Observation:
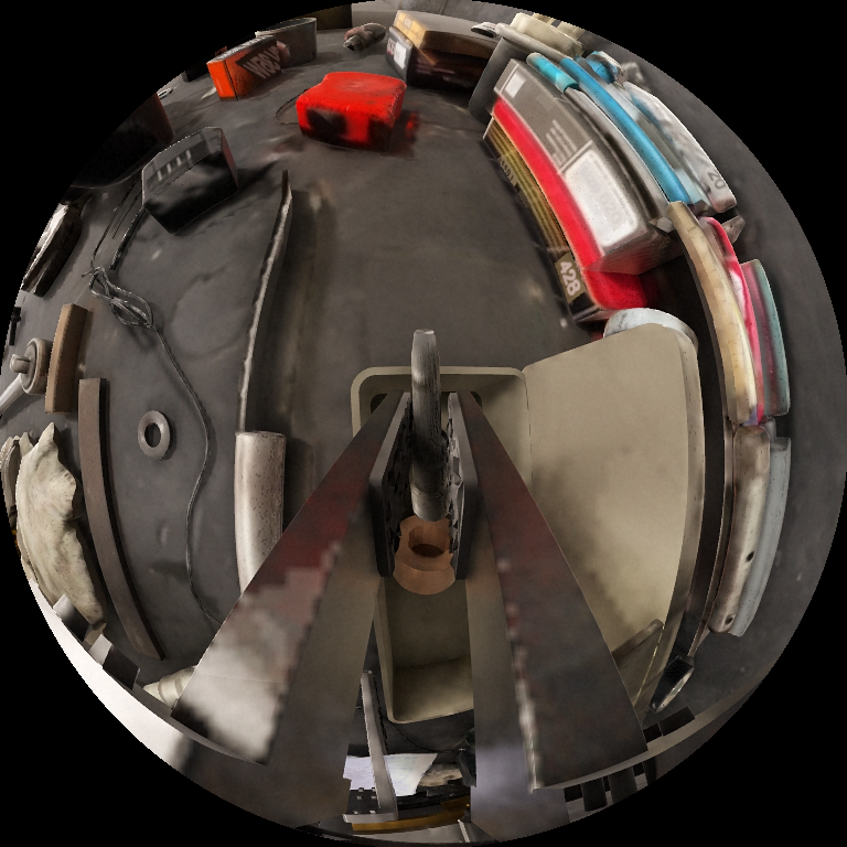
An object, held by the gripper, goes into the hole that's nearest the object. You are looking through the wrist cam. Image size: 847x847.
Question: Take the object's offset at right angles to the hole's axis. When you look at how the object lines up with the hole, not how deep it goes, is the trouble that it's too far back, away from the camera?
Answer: Yes
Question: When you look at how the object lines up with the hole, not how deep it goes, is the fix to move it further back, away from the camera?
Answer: No
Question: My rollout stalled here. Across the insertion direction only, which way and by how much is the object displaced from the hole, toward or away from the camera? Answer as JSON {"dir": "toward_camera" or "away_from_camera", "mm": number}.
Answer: {"dir": "away_from_camera", "mm": 3.2}
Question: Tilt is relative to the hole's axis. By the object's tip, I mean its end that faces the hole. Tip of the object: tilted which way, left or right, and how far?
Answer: 5° to the right
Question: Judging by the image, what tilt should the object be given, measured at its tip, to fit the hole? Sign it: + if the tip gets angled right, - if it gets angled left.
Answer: -5°
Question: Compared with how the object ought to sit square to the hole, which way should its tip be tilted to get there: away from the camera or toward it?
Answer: Toward it
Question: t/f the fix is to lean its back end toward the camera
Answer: false
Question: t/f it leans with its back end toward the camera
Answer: true
